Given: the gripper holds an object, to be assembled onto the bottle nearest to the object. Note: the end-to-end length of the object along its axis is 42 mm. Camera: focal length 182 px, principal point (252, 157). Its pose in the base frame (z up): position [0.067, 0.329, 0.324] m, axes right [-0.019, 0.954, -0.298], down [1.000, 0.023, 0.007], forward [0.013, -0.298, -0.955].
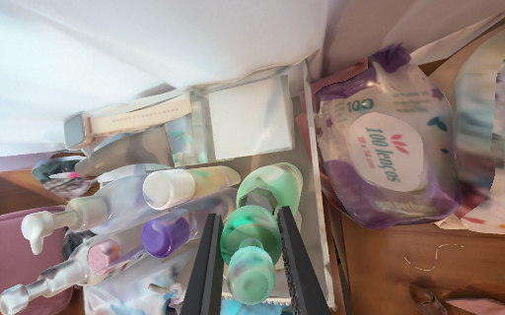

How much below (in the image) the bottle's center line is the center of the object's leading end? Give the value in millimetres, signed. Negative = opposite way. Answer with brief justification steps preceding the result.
Leading end at (251, 231), bottle at (255, 210)
Gap along the axis ≈ 13.7 mm
Pushed straight on, it lands at (257, 223)
Its miss has a component of 12.2 px down in the image
Scale that way ≈ 1.44 px/mm
Offset = 12.2 / 1.44 = 8.5 mm
=> 8.5

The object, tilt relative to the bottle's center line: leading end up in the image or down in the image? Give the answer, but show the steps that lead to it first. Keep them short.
Leading end at (251, 231)
30 mm back along its center line: (251, 264)
If it were straight, that would be at (231, 256)
The difference has a component of 6.4 px down in the image
At about 2.17 px/mm, that's 6.4 / 2.17 = 2.9 mm
Its back end leans asin(2.9 / 30) = 6° that way, so its leading end points up in the image
=> up

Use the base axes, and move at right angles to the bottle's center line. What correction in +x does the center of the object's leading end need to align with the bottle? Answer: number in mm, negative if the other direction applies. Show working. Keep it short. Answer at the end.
Move right ≈ -1.4 mm, along [-0.02, 1.00, 0.00]
Move down in the image ≈ -8.5 mm, along [1.00, 0.02, 0.00]
x: -1.4 × -0.02 + -8.5 × 1.0 = -8.5 mm
=> -8.5

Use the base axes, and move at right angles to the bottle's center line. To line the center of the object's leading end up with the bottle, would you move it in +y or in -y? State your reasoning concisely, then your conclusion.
Move right ≈ -1.4 mm, along [-0.02, 1.00, 0.00]
Move down in the image ≈ -8.5 mm, along [1.00, 0.02, 0.00]
y: -1.4 × 1.0 + -8.5 × 0.02 = -1.6 mm
=> -y

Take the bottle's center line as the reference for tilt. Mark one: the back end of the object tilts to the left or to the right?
right

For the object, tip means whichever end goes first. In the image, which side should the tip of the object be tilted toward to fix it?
Right

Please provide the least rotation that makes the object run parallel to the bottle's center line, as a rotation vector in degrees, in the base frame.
[18, -5, 0]

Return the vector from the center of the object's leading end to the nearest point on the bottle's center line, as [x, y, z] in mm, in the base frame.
[-8.5, -1.5, 0.0]

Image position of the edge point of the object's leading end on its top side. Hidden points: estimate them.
(251, 204)

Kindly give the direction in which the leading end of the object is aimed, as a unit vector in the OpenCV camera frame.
[0.00, -0.11, 0.99]

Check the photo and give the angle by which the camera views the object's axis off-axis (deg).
28

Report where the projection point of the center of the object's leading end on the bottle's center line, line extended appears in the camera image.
(249, 217)
